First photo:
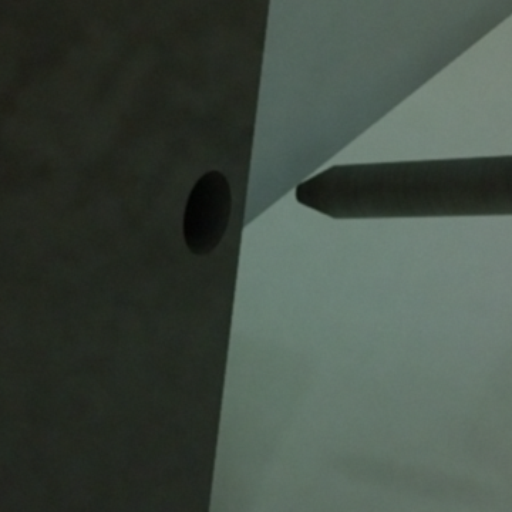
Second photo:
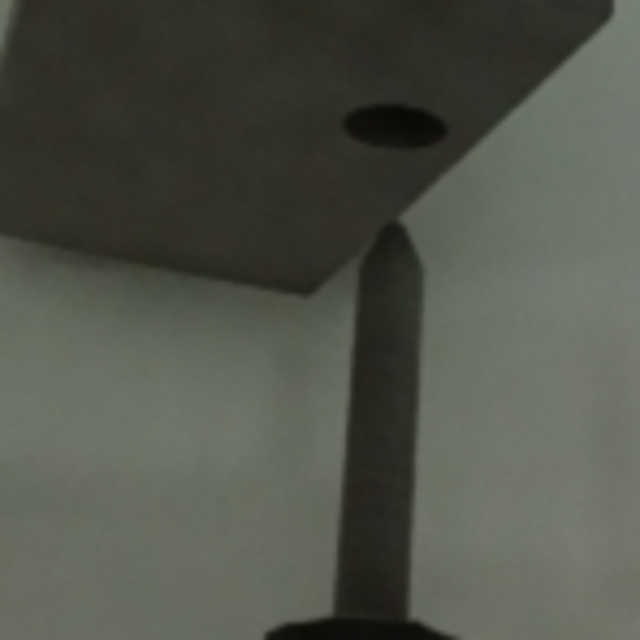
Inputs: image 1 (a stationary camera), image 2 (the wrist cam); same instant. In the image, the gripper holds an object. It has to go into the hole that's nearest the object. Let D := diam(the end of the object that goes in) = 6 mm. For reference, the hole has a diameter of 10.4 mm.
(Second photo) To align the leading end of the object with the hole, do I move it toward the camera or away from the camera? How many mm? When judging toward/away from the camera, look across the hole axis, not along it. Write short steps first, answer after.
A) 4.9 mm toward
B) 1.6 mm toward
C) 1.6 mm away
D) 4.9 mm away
The second photo: leading end at [394, 226], hole at [395, 127]
The first photo: leading end at [298, 193], hole at [208, 213]
Let g be the gap along the axis, d the offset away from the second photo's camera, and s the offset to the right in the second photo
s ≈ 0.6 mm
In the second photo it looks 9.1 mm out along the axis: 0.91 g + 0.41 d = 9.1
In the first photo it looks -4.5 mm across the axis (down is positive): 0.86 d - 0.51 s = -4.5
Solving: g = 12.2 mm, d = -4.9 mm
=> D
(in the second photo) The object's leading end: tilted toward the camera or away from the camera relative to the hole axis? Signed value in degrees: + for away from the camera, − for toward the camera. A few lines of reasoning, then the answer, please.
If it were straight, the object would be seen about 69° from end-on
It's seen about 56° from end-on
Its tail end leans 69 - 56 = 13° toward the camera, so its leading end points away from the camera
=> 13
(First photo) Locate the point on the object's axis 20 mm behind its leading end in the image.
[464, 187]
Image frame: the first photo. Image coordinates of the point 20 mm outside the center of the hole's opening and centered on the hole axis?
[358, 248]
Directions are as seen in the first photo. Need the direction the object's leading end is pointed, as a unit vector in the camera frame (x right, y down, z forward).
[-0.84, -0.02, 0.54]
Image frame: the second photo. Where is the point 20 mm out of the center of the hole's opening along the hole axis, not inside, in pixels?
[380, 321]
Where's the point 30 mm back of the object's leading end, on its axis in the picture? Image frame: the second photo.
[375, 528]
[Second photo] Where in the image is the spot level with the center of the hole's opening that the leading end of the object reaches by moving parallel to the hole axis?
[403, 107]
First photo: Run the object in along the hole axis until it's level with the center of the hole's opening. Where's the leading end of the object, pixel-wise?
[208, 174]
